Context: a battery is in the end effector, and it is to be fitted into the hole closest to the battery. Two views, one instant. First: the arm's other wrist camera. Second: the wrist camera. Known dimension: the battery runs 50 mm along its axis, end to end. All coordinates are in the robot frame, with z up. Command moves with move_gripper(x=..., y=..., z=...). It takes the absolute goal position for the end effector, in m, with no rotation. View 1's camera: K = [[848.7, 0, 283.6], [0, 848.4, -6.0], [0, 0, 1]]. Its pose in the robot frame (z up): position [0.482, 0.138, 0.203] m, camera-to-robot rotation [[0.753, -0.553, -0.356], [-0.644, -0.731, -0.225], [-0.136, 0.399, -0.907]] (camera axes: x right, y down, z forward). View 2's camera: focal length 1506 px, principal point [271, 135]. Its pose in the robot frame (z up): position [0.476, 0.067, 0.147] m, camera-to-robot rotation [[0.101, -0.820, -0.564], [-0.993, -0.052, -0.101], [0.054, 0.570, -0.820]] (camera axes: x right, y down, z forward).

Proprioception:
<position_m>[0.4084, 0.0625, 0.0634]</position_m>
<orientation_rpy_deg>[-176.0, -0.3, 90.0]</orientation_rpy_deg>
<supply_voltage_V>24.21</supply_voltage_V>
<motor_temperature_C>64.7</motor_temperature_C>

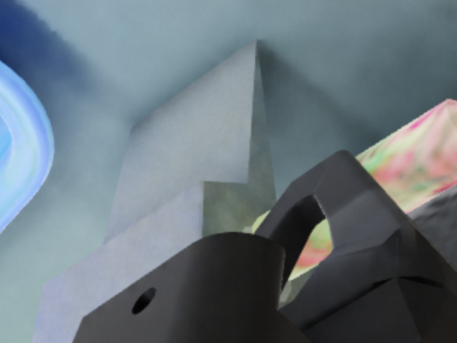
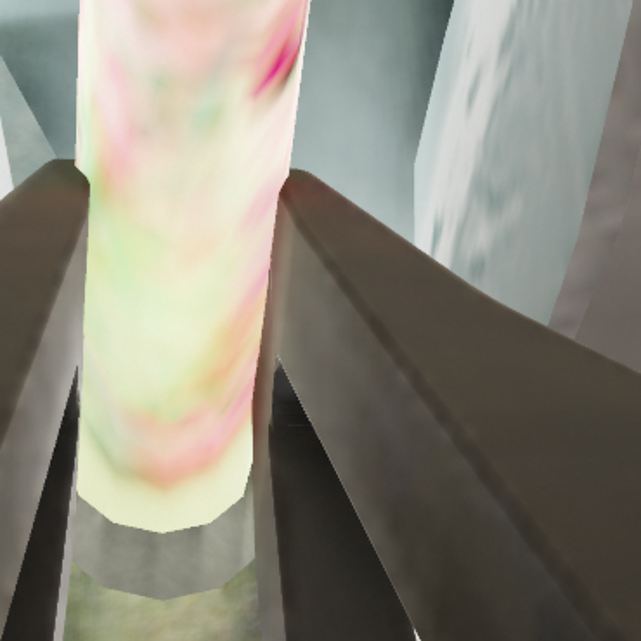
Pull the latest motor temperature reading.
64.7 C

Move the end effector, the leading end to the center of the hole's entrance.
move_gripper(x=0.4073, y=0.0623, z=0.0664)
